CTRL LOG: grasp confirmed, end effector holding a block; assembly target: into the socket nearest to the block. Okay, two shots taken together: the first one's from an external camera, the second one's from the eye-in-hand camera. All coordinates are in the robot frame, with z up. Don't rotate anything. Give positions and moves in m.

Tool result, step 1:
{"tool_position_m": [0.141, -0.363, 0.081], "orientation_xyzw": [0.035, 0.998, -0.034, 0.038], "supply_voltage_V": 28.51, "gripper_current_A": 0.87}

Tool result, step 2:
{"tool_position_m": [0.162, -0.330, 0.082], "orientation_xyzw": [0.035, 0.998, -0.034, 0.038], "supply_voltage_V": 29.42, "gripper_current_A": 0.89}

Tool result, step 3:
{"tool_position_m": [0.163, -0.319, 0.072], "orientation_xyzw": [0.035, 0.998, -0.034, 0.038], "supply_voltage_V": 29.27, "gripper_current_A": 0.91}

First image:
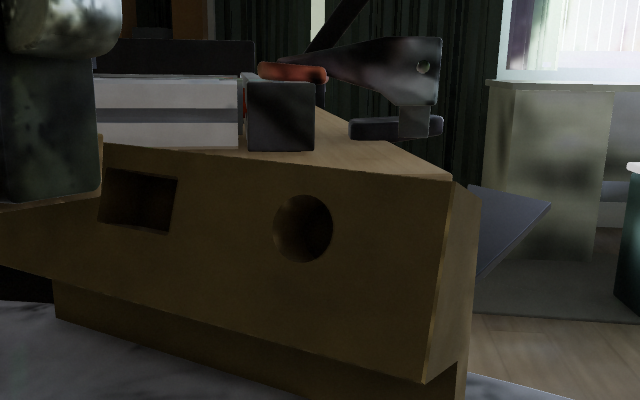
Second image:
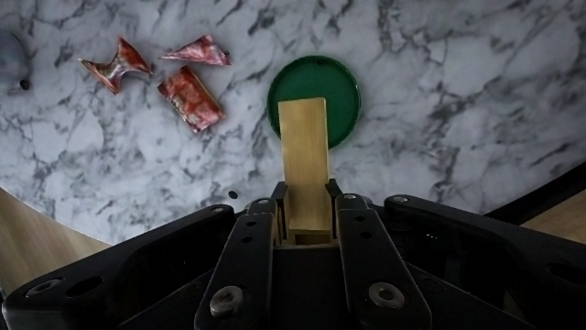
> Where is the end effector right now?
[0.163, -0.319, 0.072]

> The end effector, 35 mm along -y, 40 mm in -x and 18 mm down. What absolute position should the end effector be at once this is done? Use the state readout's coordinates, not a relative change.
[0.123, -0.354, 0.054]

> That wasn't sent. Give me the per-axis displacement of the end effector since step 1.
[0.022, 0.044, -0.009]
